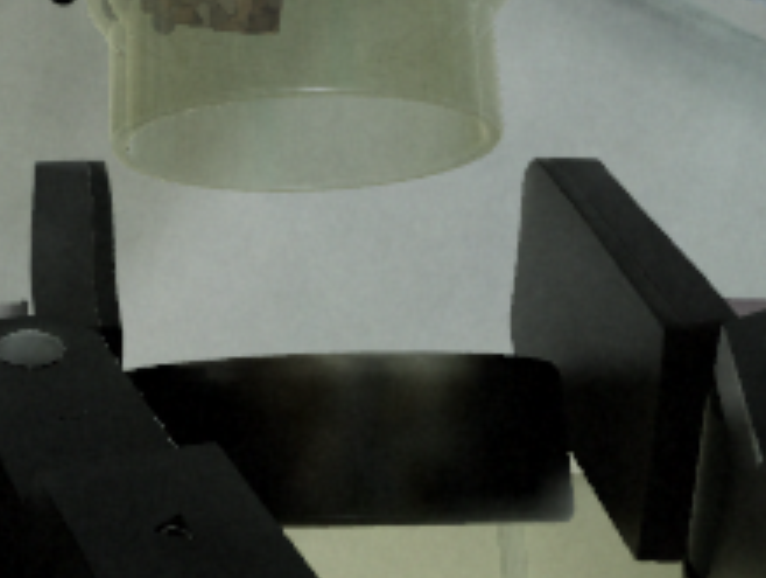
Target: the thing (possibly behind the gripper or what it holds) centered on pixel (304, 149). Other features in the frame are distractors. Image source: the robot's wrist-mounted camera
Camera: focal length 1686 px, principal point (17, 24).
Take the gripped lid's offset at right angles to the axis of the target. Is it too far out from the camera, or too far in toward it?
Too far out from the camera, 3.1 mm.
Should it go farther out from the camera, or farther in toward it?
Farther in toward the camera, 3.1 mm.
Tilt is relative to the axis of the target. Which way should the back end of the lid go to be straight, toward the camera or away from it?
Toward the camera, by 2°.
